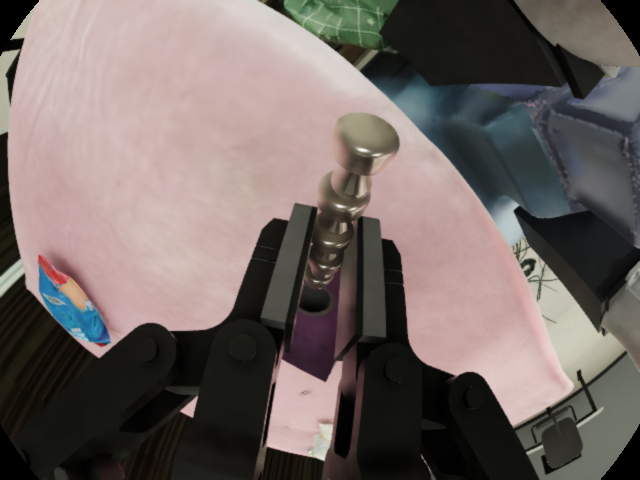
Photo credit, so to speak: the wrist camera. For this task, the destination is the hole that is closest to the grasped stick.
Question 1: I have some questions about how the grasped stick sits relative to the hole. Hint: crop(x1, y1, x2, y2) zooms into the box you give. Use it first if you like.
crop(210, 170, 380, 340)
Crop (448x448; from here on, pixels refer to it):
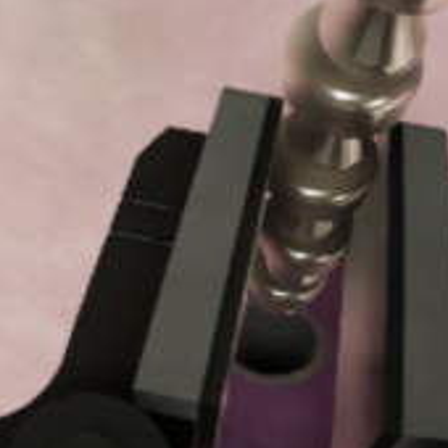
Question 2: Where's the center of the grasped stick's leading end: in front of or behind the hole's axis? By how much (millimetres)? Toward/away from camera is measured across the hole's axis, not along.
behind, 0.2 mm
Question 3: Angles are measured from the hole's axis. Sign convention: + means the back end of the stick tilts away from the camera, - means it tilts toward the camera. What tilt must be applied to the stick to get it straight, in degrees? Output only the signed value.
+31
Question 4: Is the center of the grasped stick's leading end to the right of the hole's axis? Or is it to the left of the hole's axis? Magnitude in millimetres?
left, 0.1 mm
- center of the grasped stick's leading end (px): [278, 294]
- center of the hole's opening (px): [269, 337]
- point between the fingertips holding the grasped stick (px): [315, 207]
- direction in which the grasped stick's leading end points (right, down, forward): [-0.11, 0.44, 0.89]
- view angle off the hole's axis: 45°
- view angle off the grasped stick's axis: 18°
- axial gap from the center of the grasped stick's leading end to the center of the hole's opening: 10.3 mm
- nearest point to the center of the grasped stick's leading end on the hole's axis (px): [279, 295]
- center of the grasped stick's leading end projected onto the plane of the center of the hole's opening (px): [269, 336]
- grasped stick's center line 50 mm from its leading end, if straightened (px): [341, 7]
